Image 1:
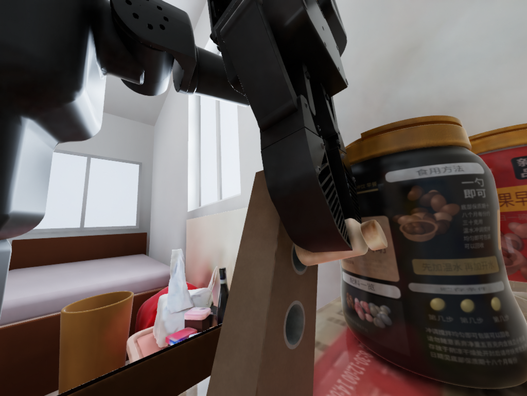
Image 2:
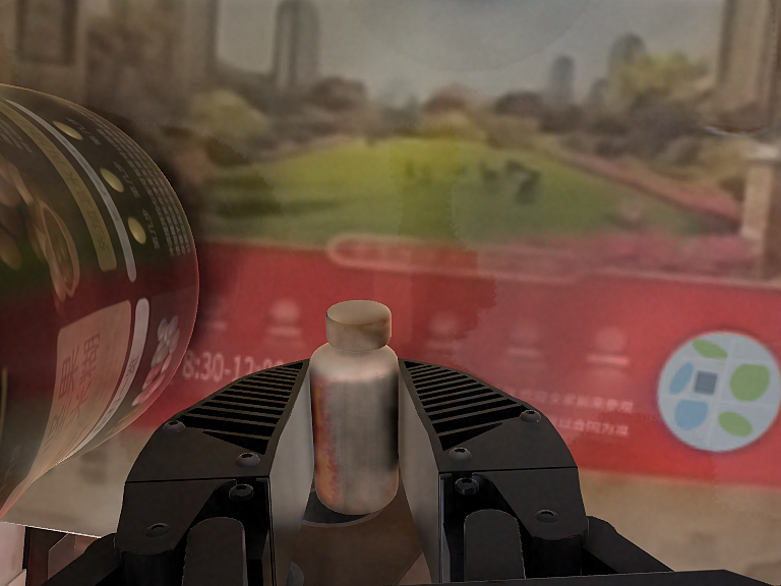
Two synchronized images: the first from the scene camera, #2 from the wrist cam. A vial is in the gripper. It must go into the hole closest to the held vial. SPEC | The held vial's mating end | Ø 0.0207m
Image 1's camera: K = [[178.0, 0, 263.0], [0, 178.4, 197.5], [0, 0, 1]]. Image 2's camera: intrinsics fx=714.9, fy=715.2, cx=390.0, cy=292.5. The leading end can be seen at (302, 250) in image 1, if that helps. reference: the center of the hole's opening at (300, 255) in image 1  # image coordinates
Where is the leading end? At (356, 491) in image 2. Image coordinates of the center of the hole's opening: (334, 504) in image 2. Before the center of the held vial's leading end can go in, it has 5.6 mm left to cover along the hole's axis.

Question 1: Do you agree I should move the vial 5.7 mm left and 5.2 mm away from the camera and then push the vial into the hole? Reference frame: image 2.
Not yet. Swing the vial's back end 14° away from the camera, pivoting on its leading end. Then make that move, and guide it straight in.
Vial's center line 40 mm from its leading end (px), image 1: (363, 234)
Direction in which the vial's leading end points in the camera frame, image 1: [-0.70, 0.39, 0.59]
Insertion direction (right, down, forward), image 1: [-0.76, 0.15, 0.64]
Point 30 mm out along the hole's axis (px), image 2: (332, 391)
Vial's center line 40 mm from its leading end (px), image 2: (354, 346)
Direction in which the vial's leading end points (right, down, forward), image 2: [0.00, 0.93, 0.37]
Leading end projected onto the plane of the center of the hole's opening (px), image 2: (357, 512)
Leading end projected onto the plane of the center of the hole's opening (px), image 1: (295, 250)
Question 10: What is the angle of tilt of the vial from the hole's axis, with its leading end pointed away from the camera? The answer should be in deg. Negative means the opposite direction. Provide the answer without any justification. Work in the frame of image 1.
+4
